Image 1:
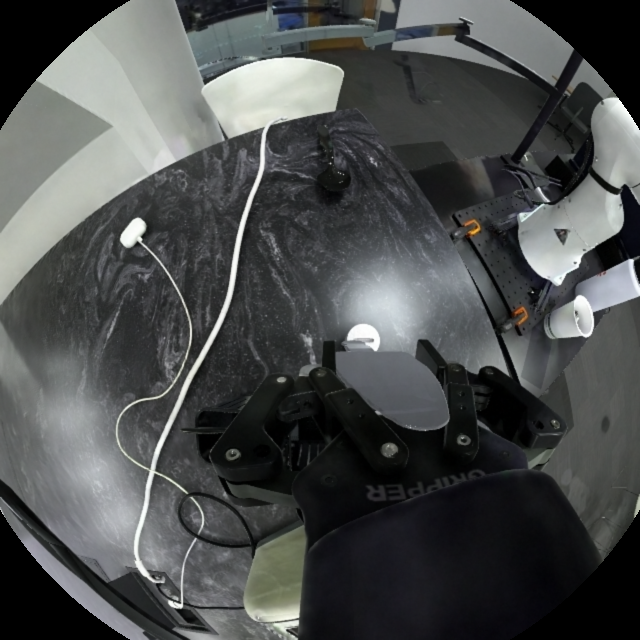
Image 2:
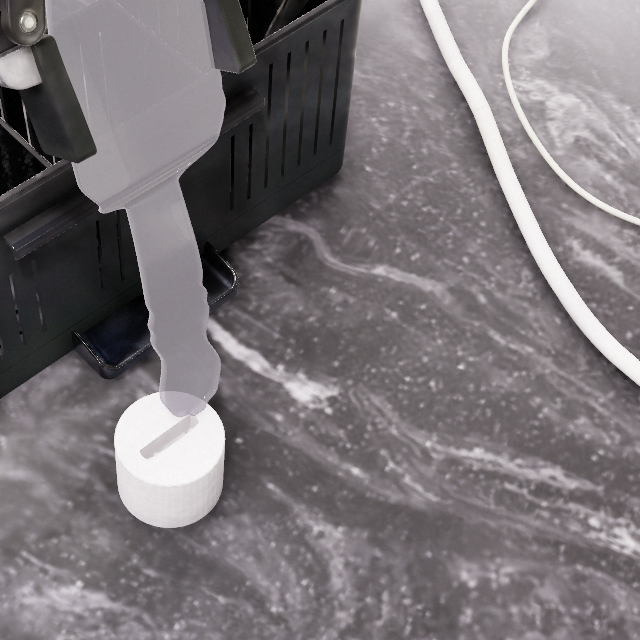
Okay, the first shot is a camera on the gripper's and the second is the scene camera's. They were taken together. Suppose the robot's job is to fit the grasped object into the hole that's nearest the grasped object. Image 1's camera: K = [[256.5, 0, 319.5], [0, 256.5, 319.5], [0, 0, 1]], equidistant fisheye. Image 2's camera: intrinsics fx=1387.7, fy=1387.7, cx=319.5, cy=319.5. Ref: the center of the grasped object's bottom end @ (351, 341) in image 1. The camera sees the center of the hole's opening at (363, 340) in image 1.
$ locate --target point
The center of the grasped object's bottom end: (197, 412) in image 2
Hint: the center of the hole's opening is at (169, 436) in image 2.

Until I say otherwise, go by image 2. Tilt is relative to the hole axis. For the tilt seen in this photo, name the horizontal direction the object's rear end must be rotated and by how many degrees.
Right, 7.4°
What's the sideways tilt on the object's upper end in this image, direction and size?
Left, 7.4°
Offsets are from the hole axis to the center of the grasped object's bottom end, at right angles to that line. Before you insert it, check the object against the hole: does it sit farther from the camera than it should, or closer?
Farther
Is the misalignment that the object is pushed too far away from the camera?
Yes
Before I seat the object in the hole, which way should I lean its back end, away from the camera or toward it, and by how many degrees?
Toward the camera, by 10.1 degrees.
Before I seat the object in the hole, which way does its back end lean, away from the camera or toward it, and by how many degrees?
Away from the camera, by 10.1 degrees.
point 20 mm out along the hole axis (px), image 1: (366, 338)
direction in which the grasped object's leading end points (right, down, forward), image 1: [0.01, -0.02, 1.00]
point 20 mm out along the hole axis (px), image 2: (169, 409)
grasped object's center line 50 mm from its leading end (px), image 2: (180, 319)
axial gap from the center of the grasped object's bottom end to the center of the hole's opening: 1 mm
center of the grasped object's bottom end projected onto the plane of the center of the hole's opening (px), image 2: (197, 413)
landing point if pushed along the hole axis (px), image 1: (351, 341)
